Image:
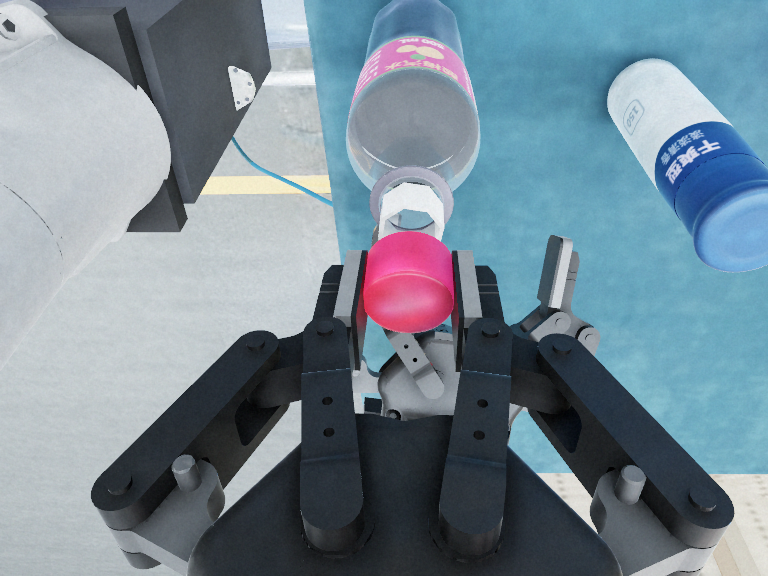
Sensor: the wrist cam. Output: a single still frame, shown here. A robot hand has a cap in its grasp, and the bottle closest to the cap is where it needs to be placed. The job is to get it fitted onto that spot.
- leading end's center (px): (409, 265)
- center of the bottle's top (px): (410, 233)
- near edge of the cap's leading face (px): (410, 231)
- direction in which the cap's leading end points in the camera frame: [0.06, -0.70, 0.71]
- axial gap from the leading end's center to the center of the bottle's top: 15.9 mm
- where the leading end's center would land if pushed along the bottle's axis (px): (410, 238)
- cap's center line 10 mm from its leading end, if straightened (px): (409, 283)
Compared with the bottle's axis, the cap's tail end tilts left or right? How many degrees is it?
1 deg left
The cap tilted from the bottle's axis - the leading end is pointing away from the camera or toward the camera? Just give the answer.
toward
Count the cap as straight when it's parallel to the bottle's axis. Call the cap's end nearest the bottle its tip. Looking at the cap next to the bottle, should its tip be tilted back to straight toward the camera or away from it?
Its tip should be tilted back away from the camera.
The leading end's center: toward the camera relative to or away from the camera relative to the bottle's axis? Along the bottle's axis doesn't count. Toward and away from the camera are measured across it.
away
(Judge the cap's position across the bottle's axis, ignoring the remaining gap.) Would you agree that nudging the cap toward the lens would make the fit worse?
No
